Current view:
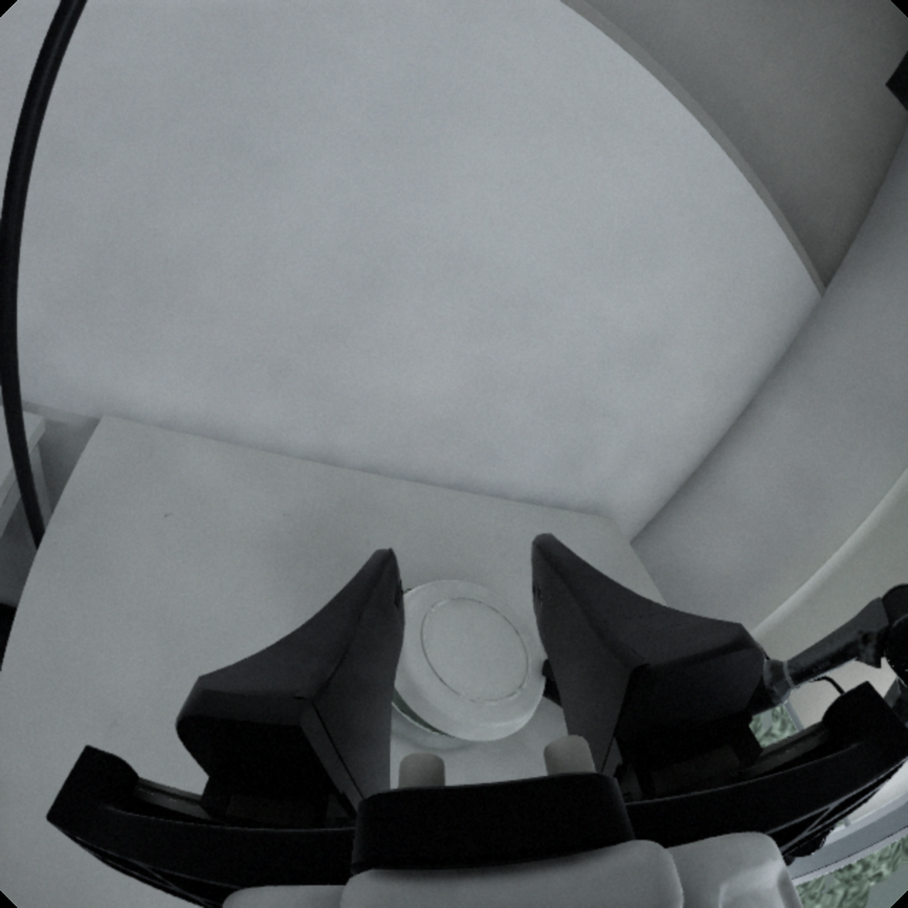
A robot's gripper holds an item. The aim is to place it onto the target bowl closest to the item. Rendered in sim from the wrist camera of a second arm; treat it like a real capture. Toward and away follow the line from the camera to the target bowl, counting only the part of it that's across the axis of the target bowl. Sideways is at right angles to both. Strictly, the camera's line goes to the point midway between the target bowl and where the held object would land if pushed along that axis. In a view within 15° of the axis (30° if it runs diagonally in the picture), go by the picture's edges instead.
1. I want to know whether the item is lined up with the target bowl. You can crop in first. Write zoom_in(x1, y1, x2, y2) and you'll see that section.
zoom_in(310, 500, 640, 830)
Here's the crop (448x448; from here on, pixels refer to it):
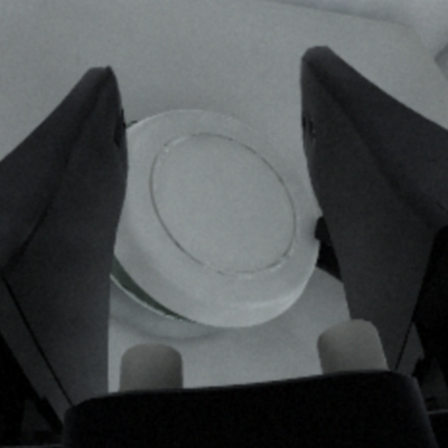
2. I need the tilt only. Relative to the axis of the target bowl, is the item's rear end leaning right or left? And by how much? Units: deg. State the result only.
1 degree right
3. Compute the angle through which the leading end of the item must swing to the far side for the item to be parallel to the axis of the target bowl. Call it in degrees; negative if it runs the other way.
1
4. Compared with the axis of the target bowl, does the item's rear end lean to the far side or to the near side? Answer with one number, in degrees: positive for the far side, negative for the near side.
1
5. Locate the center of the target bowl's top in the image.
(195, 213)
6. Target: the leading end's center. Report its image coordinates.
(213, 213)
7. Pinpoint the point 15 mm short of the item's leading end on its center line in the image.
(223, 204)
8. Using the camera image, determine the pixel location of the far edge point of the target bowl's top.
(255, 158)
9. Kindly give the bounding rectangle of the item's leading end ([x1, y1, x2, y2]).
[97, 114, 313, 327]
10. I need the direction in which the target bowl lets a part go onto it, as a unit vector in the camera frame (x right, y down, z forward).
[-0.45, 0.74, 0.50]
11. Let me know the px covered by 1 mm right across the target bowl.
1.3
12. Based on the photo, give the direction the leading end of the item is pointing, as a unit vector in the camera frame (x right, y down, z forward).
[-0.47, 0.74, 0.49]
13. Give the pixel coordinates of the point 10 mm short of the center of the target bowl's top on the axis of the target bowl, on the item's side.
(201, 207)
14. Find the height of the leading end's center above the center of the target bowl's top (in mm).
16.7
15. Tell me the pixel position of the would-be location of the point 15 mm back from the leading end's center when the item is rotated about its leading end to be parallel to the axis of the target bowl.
(223, 204)
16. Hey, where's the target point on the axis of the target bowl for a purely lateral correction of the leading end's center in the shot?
(205, 203)
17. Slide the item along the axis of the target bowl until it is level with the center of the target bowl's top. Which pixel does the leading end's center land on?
(203, 222)
